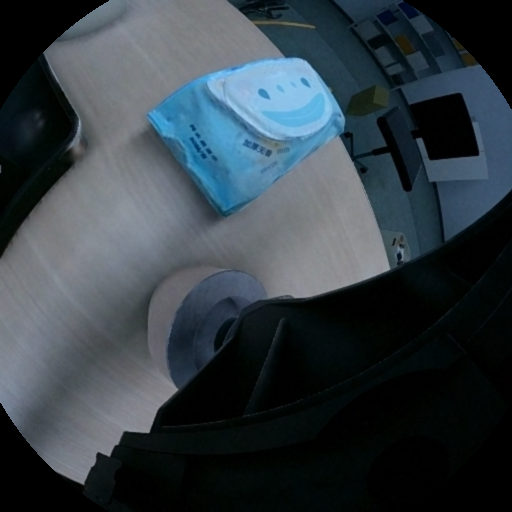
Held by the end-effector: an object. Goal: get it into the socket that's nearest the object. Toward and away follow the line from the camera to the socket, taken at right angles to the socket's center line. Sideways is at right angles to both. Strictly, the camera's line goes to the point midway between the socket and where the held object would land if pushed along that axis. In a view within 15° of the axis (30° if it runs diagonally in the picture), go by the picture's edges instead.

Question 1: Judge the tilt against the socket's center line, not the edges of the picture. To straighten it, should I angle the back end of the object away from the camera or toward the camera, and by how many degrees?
Toward the camera, 6 degrees

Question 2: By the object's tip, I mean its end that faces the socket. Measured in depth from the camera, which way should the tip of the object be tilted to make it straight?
Away from the camera

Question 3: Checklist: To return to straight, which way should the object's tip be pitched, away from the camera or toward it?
The tip should be pitched 6° away from the camera.

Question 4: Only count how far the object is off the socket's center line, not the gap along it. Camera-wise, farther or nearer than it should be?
Nearer
